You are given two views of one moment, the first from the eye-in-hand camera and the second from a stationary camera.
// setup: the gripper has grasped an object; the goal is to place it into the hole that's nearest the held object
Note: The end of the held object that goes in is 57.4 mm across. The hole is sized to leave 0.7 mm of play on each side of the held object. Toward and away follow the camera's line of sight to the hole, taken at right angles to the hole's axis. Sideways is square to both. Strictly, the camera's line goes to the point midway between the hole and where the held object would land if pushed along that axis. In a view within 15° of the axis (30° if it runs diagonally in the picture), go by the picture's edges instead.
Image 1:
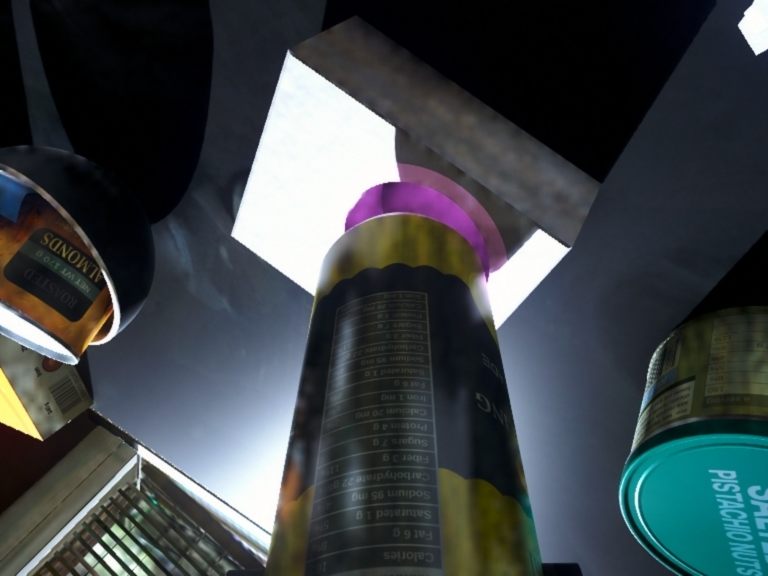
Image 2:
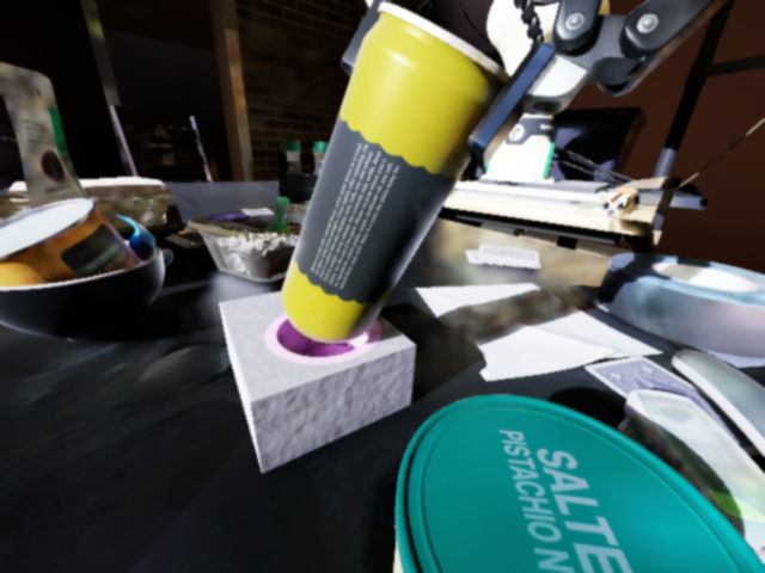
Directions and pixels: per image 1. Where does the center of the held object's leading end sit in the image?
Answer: [401, 272]
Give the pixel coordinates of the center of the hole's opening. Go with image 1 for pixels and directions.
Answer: [413, 254]
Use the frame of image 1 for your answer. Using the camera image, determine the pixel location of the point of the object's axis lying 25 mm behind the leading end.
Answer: [401, 316]
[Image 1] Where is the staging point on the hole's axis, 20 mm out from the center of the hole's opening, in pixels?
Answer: [389, 283]
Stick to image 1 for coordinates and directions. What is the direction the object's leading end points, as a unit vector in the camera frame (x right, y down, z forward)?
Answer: [0.02, -0.59, 0.81]
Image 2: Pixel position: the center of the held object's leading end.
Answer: [325, 312]
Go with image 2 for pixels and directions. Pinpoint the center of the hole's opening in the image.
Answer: [325, 329]
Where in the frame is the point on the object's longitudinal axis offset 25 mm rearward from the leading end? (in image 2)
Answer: [338, 283]
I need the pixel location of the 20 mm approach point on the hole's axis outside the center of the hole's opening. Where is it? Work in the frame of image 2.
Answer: [323, 300]
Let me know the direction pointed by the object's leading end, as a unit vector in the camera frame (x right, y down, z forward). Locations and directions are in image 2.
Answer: [-0.42, 0.73, 0.54]
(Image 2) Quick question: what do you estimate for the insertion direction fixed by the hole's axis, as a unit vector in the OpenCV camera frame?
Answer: [-0.04, 0.92, 0.40]
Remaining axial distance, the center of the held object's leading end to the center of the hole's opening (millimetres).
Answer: 12 mm
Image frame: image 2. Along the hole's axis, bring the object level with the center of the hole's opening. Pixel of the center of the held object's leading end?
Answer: [325, 329]
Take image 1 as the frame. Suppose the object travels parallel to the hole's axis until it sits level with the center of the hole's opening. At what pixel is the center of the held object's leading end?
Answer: [415, 255]
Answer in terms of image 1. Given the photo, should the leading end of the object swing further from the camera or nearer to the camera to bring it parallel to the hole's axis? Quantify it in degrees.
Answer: 15° nearer
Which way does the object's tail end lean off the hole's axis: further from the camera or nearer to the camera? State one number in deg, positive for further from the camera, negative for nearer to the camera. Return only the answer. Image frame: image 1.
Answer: -15
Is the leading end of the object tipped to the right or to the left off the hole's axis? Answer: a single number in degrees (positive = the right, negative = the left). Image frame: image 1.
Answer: -21
